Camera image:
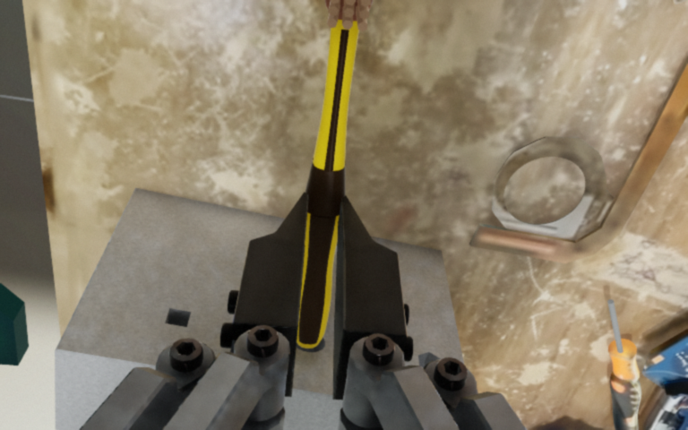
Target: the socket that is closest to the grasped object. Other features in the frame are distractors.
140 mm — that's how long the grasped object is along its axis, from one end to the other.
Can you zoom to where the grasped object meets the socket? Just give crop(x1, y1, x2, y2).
crop(230, 260, 380, 410)
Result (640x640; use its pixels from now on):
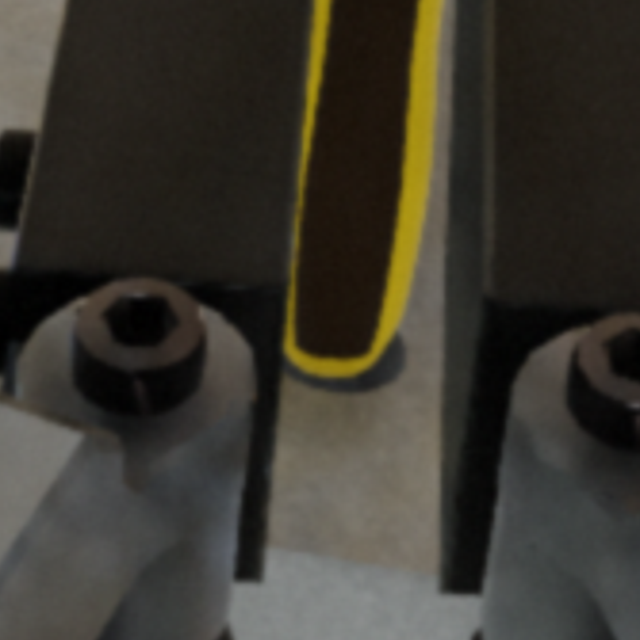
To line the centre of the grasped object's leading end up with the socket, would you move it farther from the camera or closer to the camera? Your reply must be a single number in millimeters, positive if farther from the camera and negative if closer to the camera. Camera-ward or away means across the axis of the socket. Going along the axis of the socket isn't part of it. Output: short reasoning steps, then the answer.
Leading end at [329, 363], socket at [332, 344]
Gap along the axis ≈ 1.3 mm
Pushed straight in, it lands at [325, 374]
Its miss has a component of 31.2 px closer to the camera
Scale that way ≈ 8.99 px/mm
Offset = 31.2 / 8.99 = 3.5 mm
Answer: 3.5
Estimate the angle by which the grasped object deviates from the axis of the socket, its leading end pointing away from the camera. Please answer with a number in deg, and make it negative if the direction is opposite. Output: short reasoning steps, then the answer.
If it were straight, the grasped object would be seen about 44° from end-on
It's seen about 36° from end-on
Its tail end leans 44 - 36 = 8° closer to the camera, so its leading end points farther from the camera
Answer: 8
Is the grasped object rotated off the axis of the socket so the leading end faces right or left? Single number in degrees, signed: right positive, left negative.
6
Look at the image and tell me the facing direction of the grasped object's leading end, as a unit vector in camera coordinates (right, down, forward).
[-0.11, 0.73, 0.68]
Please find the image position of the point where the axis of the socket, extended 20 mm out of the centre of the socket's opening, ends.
[388, 168]
